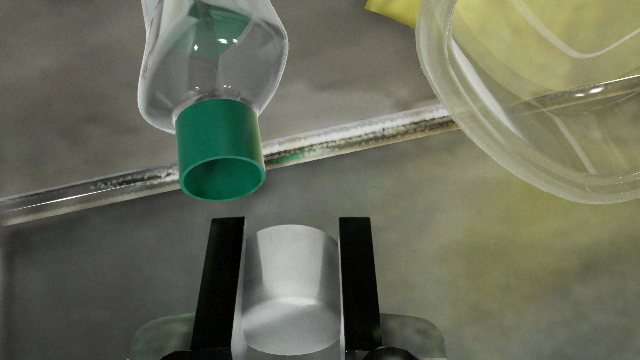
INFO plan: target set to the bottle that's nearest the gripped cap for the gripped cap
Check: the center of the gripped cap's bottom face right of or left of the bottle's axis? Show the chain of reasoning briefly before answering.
Leading end at (289, 255), bottle at (223, 179)
Gap along the axis ≈ 21.7 mm
Pushed straight on, it lands at (276, 173)
Its miss has a component of 54.3 px right
Scale that way ≈ 4.27 px/mm
Offset = 54.3 / 4.27 = 12.7 mm
Answer: right
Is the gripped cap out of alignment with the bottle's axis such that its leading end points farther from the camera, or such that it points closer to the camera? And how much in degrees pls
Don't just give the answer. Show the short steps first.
If it were straight, the gripped cap would be seen about 65° from end-on
It's seen about 54° from end-on
Its rear end leans 65 - 54 = 11° closer to the camera, so its leading end points farther from the camera
Answer: farther, 11°
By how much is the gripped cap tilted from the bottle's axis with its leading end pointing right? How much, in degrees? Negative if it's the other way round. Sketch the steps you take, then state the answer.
Leading end at (289, 255)
10 mm back along its center line: (290, 294)
If it were straight, that would be at (296, 297)
The difference has a component of 5.9 px left
At about 4.68 px/mm, that's 5.9 / 4.68 = 1.3 mm
Its rear end leans asin(1.3 / 10) = 7° that way, so its leading end points right
Answer: 7
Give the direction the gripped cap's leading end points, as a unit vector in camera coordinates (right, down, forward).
[-0.03, -0.75, 0.66]
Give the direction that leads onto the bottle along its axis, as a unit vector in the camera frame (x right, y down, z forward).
[-0.16, -0.85, 0.51]
